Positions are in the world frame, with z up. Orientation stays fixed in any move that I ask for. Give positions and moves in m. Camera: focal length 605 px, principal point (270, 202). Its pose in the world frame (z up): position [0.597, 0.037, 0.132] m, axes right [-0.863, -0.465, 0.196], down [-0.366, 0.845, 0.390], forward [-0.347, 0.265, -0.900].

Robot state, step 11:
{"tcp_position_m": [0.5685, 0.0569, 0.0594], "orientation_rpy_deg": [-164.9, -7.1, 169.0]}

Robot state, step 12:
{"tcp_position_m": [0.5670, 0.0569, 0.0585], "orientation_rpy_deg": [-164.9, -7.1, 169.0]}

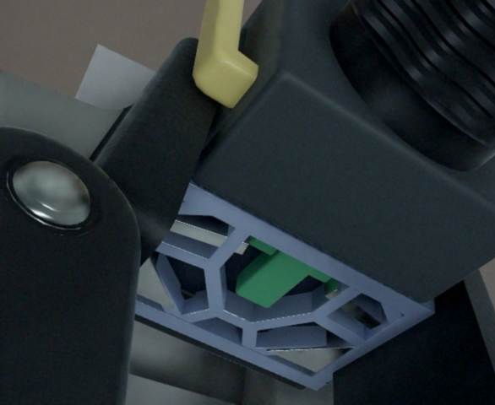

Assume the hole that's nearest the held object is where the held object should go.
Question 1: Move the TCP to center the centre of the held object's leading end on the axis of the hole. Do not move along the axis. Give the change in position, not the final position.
[-0.0002, -0.0002, -0.0003]

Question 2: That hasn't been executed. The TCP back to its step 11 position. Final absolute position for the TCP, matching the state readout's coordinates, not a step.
[0.5685, 0.0569, 0.0594]
